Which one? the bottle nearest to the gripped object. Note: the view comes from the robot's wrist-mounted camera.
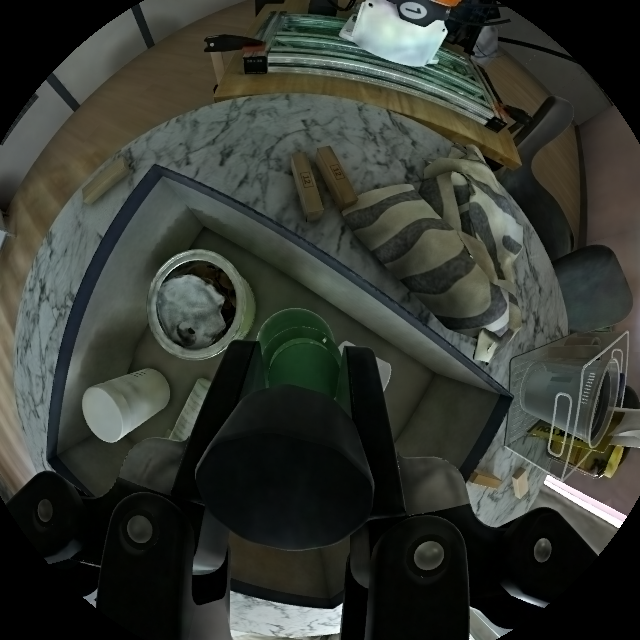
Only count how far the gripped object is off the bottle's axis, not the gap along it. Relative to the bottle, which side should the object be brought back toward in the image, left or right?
Right
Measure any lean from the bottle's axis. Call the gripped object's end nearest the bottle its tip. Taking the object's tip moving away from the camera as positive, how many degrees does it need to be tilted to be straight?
5°
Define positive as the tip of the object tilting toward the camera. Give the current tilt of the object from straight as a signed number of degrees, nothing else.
5
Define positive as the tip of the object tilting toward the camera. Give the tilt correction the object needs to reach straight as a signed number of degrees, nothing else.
-5
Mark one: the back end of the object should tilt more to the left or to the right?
right
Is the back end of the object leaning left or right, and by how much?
Left, 8°
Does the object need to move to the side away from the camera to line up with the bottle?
No
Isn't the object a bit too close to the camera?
No
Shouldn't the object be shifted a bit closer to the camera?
Yes
